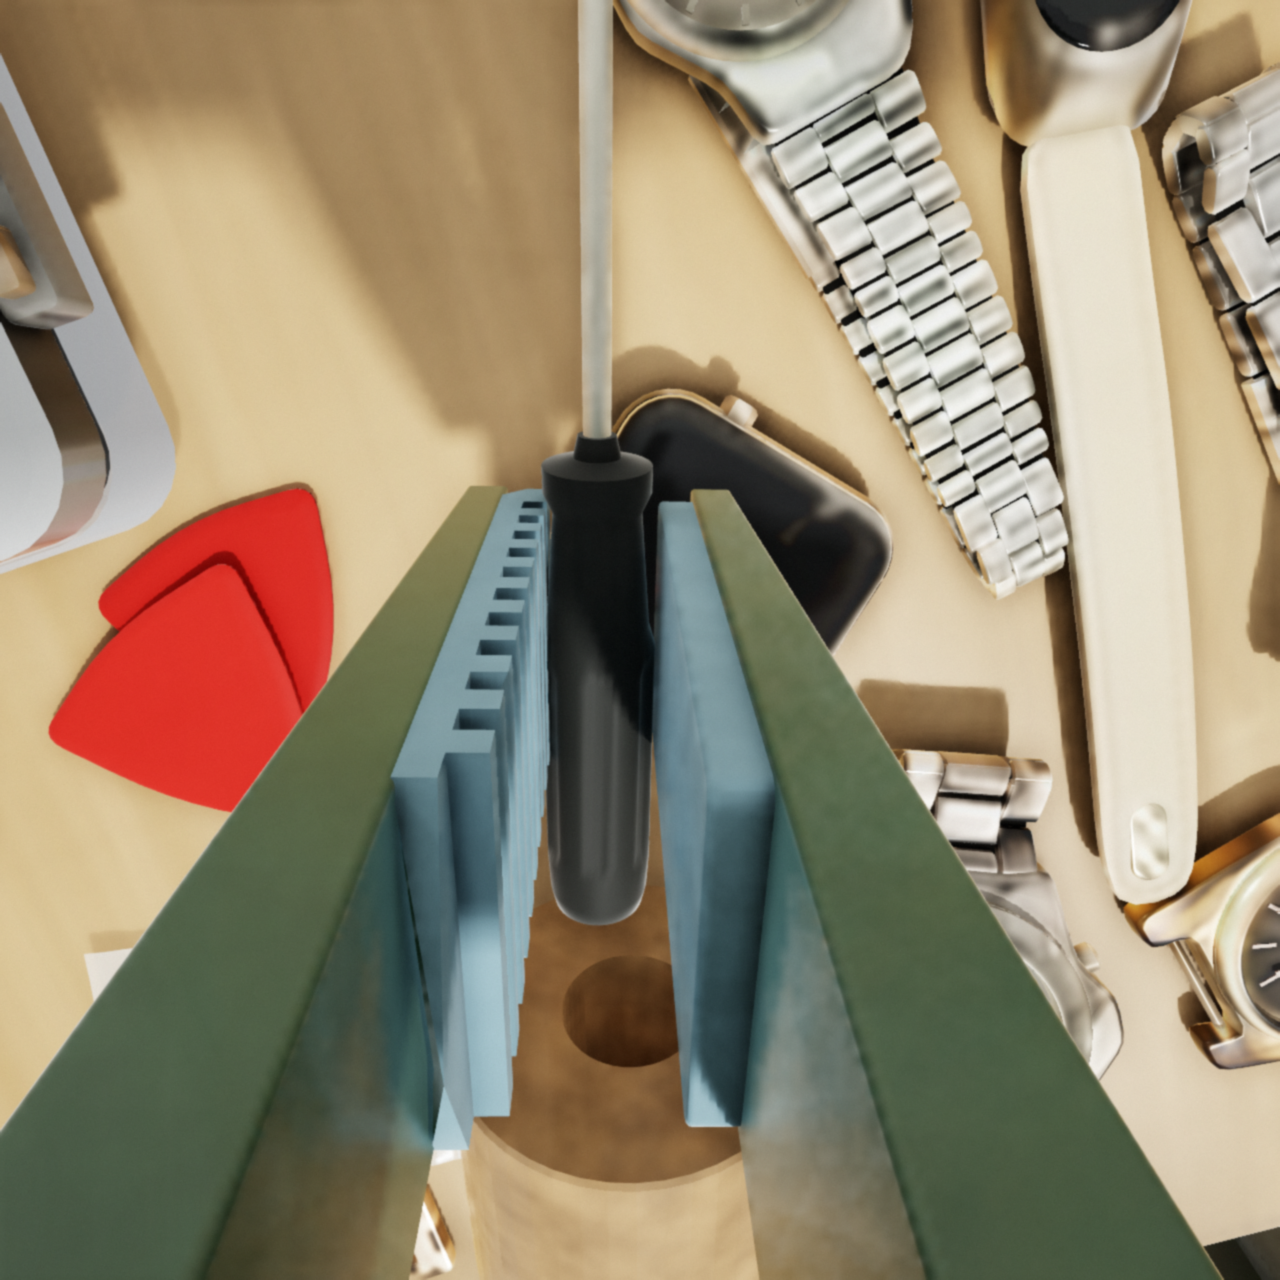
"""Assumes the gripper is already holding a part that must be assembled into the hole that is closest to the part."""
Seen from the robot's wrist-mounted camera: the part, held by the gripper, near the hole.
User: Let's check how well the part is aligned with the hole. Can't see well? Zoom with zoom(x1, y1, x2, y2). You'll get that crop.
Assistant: zoom(320, 640, 930, 1250)
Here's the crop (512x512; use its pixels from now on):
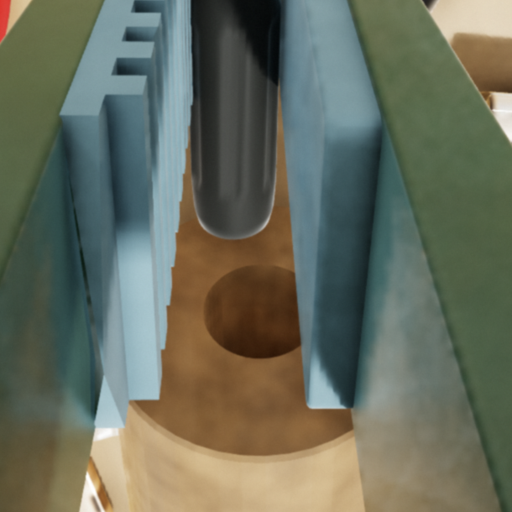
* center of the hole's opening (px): [260, 308]
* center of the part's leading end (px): [234, 218]
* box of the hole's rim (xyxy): [202, 264, 318, 358]
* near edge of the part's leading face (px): [234, 246]
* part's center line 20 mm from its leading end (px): [233, 87]
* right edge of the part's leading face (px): [270, 218]
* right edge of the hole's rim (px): [318, 306]
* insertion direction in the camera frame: [0.00, 0.90, 0.44]
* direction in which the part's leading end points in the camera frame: [-0.02, 0.89, 0.46]
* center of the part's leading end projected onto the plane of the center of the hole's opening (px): [235, 279]
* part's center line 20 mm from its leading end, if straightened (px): [230, 85]
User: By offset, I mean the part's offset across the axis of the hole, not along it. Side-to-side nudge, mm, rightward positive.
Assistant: 3.2 mm
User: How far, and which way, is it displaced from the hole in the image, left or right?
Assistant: 3.2 mm left
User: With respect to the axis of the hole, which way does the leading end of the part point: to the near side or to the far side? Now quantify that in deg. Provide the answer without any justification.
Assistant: 1° to the far side
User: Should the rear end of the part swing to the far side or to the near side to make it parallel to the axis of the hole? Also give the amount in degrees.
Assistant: 1° to the far side
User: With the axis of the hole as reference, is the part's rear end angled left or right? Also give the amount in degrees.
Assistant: 1° right
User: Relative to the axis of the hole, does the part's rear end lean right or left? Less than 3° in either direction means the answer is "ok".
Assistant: ok
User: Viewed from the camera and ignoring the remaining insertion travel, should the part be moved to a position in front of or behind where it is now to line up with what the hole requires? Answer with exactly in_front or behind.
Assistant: in_front
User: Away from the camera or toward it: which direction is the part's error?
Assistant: Away from the camera.
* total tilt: 2°
